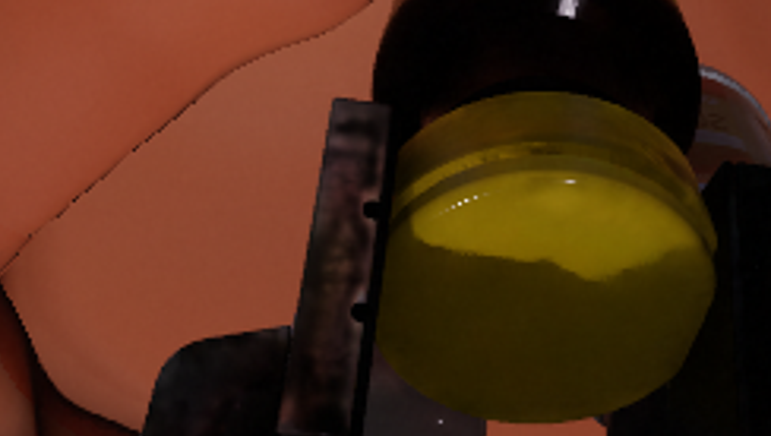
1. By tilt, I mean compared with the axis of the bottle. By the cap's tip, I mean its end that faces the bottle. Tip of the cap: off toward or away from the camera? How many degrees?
Toward, 9°
